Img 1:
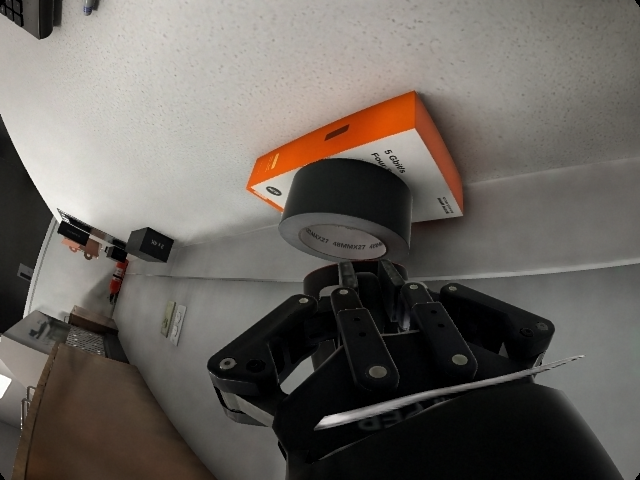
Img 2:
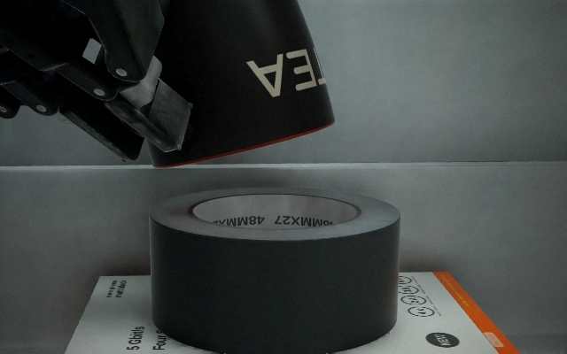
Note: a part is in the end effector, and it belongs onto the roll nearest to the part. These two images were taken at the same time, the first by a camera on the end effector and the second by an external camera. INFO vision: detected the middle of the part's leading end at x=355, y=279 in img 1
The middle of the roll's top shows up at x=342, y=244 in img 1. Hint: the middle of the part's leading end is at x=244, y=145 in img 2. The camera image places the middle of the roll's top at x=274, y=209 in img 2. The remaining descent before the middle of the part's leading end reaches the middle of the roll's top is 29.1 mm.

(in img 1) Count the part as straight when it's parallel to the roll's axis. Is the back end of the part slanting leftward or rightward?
It slants rightward.
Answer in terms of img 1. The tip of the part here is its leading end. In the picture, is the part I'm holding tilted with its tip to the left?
Yes
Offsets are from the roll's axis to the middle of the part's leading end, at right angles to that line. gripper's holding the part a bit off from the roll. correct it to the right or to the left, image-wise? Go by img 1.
to the left
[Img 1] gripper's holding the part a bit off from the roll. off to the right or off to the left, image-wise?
to the right
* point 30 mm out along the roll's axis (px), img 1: x=336, y=277
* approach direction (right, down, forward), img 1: [0.20, -0.91, 0.35]
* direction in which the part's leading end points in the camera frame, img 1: [-0.04, -0.90, 0.44]
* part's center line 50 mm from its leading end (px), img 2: x=218, y=41
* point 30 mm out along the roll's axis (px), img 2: x=275, y=146
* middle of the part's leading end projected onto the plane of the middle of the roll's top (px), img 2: x=245, y=206
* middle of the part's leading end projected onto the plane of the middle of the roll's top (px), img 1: x=360, y=247
